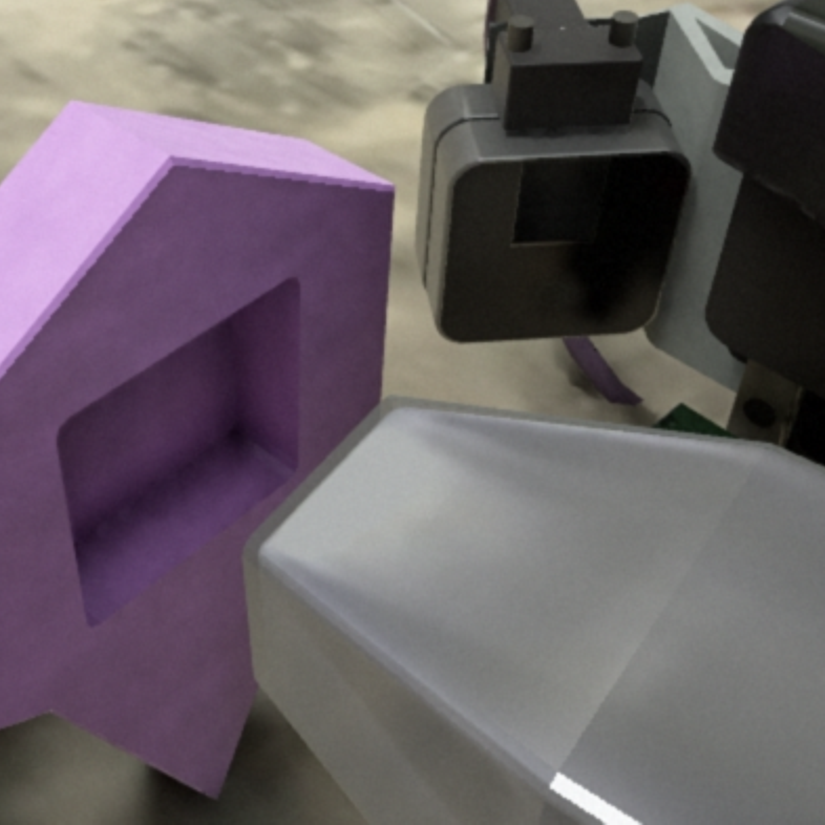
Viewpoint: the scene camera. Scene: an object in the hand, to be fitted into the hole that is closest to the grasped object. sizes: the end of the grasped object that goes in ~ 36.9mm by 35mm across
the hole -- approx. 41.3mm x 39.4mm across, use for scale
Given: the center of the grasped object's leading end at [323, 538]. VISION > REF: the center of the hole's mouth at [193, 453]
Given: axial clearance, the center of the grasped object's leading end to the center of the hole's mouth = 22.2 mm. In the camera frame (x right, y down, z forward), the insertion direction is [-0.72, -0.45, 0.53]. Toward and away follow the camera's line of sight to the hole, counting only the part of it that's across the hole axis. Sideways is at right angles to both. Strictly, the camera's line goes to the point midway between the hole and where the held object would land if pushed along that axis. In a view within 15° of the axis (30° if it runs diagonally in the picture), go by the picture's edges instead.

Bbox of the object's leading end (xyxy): [238, 385, 394, 689]
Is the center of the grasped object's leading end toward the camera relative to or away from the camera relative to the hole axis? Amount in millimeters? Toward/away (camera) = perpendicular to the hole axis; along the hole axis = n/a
Away, 1.7 mm
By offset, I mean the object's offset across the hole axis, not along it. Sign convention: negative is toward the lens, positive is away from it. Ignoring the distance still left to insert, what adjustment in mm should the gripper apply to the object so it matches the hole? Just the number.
-1.7
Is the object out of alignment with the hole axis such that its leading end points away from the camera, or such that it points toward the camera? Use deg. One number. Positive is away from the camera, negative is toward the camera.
-3
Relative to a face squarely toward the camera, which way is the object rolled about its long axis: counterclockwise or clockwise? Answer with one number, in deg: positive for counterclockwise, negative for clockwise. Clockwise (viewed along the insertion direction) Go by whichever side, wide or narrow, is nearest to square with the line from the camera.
-32
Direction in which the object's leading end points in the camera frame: [-0.79, -0.39, 0.47]
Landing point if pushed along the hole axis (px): [204, 450]
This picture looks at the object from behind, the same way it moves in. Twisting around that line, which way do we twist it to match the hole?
Clockwise.
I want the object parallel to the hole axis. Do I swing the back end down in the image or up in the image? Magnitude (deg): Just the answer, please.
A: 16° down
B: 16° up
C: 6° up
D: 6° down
D
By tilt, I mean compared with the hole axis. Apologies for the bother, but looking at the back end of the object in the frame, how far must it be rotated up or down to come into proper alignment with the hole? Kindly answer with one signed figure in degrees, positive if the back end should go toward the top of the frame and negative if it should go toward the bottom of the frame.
-6°
